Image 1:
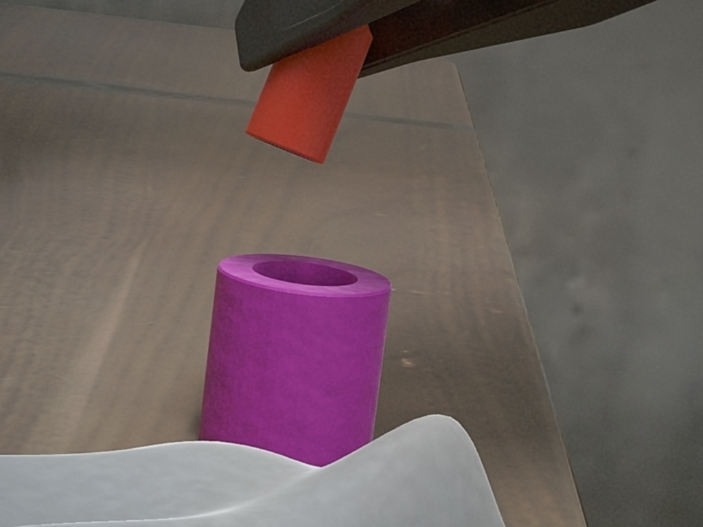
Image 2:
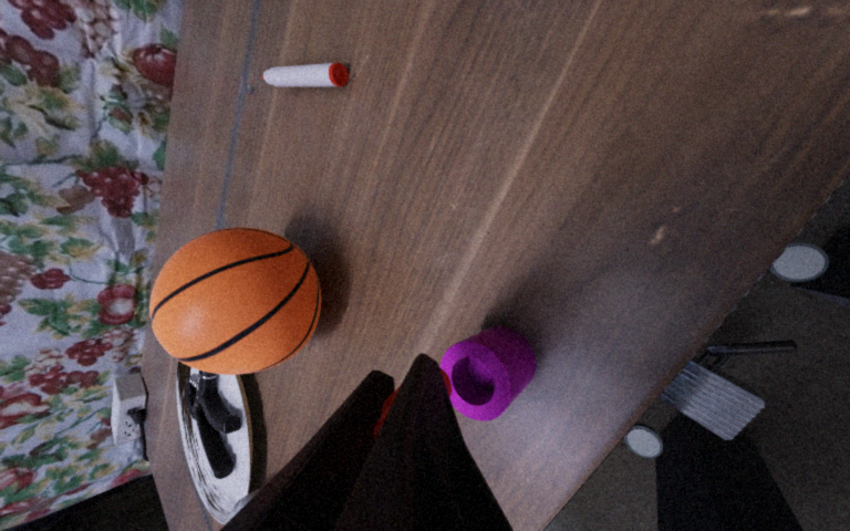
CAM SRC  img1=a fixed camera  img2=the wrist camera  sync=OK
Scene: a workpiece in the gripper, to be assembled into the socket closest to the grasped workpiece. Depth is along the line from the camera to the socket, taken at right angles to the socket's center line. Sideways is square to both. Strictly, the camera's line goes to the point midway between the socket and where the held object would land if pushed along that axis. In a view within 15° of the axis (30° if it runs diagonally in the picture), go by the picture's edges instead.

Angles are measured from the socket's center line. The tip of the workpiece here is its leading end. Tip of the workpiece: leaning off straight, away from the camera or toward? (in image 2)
Away
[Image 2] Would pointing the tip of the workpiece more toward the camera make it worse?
No
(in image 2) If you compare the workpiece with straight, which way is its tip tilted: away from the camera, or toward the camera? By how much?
Away from the camera, 15.0 degrees
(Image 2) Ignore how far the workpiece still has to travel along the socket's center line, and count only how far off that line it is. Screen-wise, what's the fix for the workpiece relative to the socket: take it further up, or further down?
Take it further down on the screen.
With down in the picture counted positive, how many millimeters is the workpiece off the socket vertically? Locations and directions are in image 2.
-7.9 mm
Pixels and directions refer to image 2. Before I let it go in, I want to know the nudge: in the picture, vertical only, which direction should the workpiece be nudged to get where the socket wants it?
Down
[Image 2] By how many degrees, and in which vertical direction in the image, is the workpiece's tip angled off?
10.6° up
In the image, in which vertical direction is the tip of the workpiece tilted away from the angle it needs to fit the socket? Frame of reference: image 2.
Up
